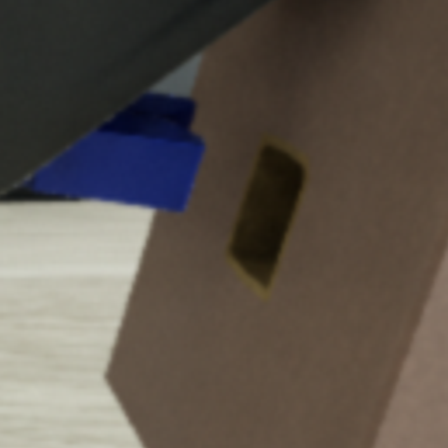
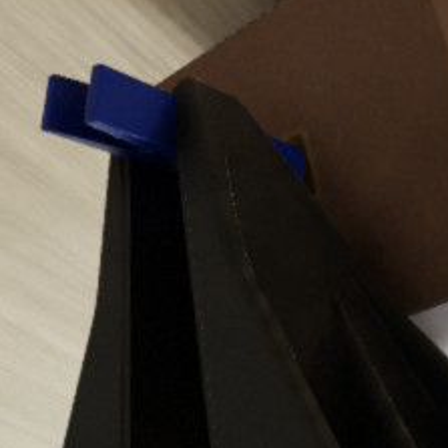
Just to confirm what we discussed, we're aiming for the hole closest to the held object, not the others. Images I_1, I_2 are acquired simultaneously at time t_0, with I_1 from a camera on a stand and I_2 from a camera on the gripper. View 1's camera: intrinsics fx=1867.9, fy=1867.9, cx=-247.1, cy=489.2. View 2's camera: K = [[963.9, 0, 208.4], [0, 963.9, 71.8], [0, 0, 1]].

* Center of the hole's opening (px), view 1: (266, 213)
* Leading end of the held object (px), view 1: (191, 156)
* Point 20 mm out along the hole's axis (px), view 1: (65, 171)
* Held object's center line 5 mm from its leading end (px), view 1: (141, 148)
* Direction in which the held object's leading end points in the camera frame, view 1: [0.99, 0.15, 0.01]
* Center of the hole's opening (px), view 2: (278, 180)
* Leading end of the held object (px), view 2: (281, 176)
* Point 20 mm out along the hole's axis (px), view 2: (195, 162)
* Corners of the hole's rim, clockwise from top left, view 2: (242, 164), (300, 131), (317, 198), (256, 228)
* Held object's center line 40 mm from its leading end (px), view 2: (96, 107)
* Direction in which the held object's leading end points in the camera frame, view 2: [0.66, 0.30, 0.69]
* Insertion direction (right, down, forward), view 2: [0.70, 0.21, 0.68]
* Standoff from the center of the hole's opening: 7 mm
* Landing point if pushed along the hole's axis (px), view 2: (308, 182)
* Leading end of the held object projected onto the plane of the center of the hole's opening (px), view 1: (258, 170)

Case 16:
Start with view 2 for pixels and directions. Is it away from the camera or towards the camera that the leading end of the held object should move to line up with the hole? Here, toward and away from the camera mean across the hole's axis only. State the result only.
Away

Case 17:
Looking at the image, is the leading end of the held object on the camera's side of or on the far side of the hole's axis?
Camera's side

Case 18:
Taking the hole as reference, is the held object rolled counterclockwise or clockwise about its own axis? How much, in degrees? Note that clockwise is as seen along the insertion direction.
Clockwise, 18.1 degrees

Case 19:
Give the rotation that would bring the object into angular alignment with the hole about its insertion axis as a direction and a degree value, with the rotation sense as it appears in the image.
anticlockwise 18.1 deg

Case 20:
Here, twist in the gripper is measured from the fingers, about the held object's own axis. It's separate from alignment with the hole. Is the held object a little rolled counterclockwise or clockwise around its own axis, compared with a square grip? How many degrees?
Clockwise, 14.6 degrees

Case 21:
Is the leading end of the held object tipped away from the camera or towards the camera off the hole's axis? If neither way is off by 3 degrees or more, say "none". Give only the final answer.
none

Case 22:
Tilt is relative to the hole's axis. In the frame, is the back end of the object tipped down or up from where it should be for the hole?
up
